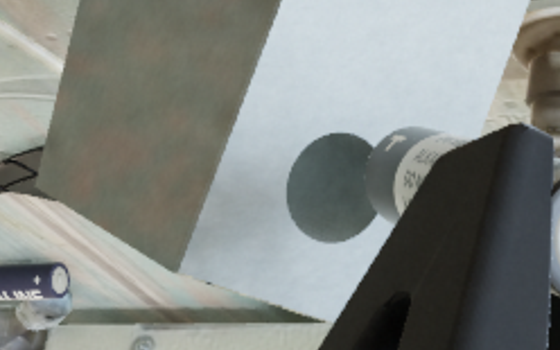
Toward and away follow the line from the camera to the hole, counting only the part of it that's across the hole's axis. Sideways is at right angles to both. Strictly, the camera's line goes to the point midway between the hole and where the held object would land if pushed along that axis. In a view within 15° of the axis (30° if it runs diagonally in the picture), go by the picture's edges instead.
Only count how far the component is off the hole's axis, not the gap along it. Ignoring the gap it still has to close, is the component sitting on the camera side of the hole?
Yes
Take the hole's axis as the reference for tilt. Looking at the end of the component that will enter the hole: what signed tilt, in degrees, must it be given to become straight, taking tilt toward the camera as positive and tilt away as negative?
13°
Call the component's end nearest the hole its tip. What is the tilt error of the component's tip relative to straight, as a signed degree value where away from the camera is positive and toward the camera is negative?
+13°
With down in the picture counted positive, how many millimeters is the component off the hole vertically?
-3.9 mm
